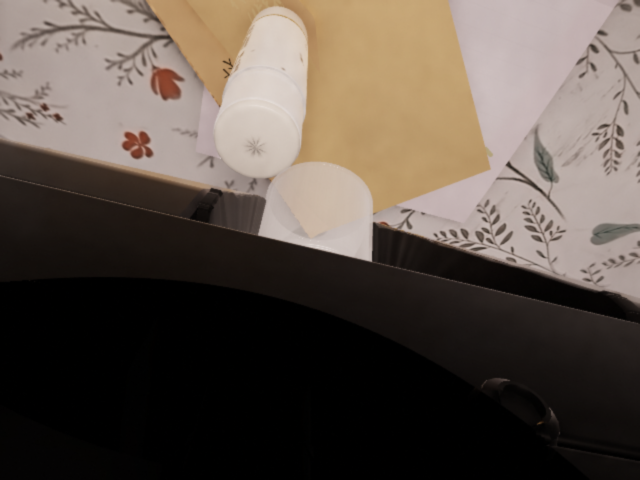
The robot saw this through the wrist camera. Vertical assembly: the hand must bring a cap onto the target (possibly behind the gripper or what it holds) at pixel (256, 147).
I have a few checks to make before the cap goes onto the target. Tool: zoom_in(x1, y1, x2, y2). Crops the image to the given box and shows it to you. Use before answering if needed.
zoom_in(190, 0, 520, 330)
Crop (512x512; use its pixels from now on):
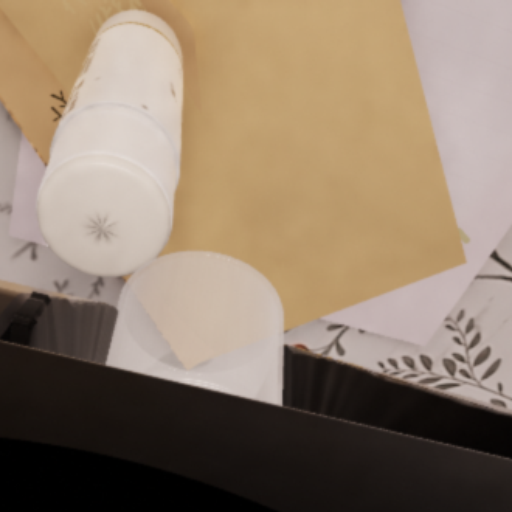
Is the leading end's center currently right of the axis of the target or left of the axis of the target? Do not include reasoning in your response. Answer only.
Right
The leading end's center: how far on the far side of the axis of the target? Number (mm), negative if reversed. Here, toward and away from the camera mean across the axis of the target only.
4.9
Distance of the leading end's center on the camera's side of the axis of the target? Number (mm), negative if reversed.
-4.9
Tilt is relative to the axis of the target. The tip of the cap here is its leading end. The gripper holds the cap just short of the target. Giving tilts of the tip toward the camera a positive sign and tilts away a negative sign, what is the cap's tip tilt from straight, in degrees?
+5°
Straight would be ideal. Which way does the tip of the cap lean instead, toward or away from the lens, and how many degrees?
Toward the lens, 5°
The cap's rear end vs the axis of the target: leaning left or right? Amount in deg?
Left, 4°
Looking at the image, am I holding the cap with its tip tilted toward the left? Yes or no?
No
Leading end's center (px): (200, 318)
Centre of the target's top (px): (102, 228)
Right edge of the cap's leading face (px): (281, 330)
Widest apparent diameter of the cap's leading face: 166 px
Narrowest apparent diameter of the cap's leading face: 123 px
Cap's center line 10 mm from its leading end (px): (194, 363)
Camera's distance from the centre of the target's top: 11.2 cm
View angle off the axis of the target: 31°
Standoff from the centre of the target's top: 15.5 mm
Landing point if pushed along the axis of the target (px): (199, 264)
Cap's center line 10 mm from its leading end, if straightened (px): (201, 359)
